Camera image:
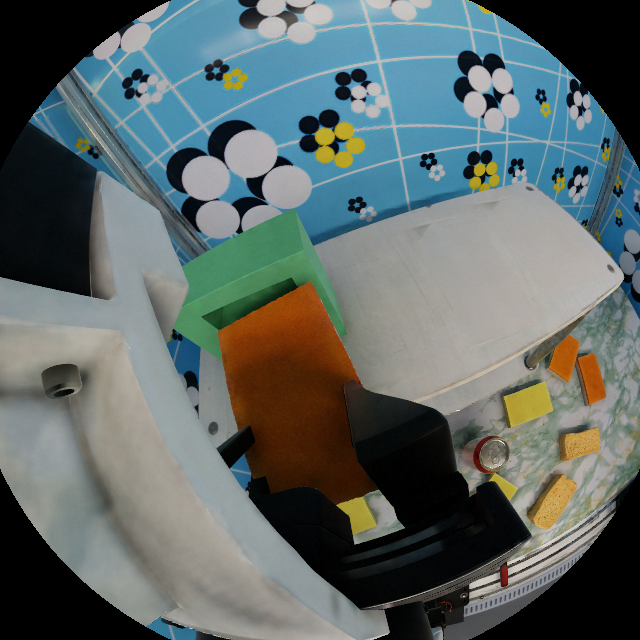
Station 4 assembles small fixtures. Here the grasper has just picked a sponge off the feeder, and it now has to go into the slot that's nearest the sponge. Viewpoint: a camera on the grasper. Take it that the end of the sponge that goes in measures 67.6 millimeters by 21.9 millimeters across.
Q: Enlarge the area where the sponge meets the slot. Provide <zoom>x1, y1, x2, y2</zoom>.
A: <zoom>40, 290, 380, 630</zoom>
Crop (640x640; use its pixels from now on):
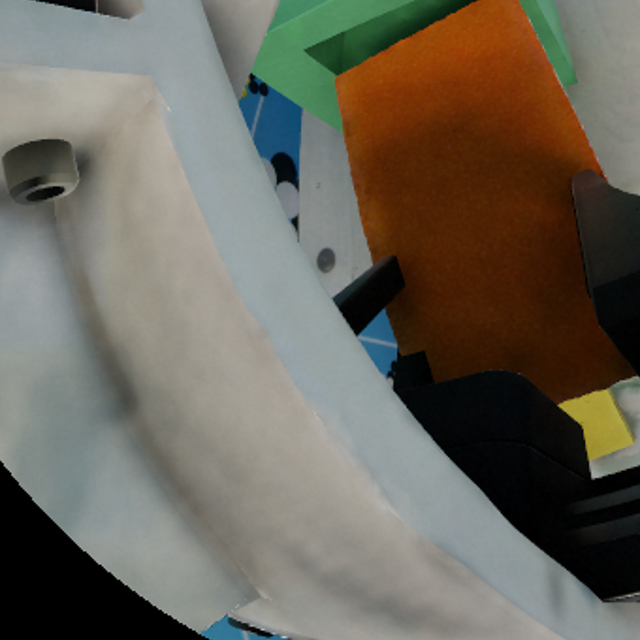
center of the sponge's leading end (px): (430, 45)
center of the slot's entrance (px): (397, 34)
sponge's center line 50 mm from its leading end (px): (476, 183)
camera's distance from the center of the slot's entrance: 16.0 cm
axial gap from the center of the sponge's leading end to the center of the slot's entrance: 7.2 mm
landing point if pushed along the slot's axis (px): (429, 29)
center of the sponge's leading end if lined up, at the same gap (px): (397, 50)
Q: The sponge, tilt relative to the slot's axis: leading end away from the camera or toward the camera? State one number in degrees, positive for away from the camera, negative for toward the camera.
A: -2
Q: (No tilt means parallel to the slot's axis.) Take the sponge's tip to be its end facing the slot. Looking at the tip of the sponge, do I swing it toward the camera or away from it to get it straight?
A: Away
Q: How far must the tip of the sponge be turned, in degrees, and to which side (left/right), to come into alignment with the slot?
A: 11 degrees, right
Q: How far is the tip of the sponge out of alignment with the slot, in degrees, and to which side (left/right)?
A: 11 degrees, left
